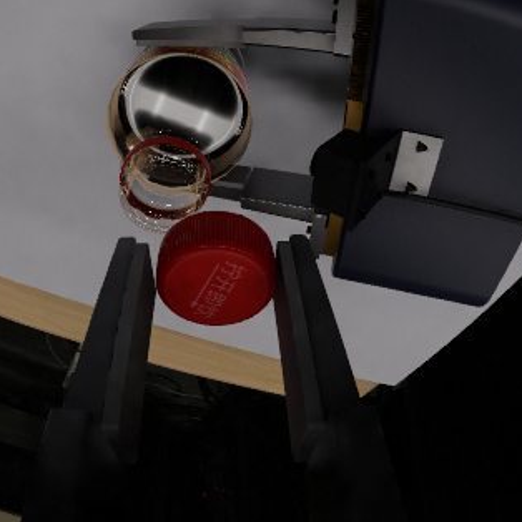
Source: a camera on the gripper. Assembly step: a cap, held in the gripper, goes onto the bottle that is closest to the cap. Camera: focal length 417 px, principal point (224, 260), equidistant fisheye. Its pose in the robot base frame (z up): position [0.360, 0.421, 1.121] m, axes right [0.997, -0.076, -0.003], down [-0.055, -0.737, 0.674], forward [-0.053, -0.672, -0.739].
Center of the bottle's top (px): (160, 202)
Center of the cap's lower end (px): (216, 256)
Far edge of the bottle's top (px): (158, 234)
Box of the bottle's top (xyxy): [120, 166, 201, 234]
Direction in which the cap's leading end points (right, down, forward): [-0.01, -0.67, 0.75]
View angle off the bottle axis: 35 degrees
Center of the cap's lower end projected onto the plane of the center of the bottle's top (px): (217, 205)

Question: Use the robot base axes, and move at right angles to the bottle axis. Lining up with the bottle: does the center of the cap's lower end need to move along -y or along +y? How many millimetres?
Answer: +y, 3 mm

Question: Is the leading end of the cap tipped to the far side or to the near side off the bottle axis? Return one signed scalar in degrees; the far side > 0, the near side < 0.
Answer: 1

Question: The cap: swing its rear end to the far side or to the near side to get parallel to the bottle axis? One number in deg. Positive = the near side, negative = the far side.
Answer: -1

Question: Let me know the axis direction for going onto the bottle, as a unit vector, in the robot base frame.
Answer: [0.00, 0.00, -1.00]
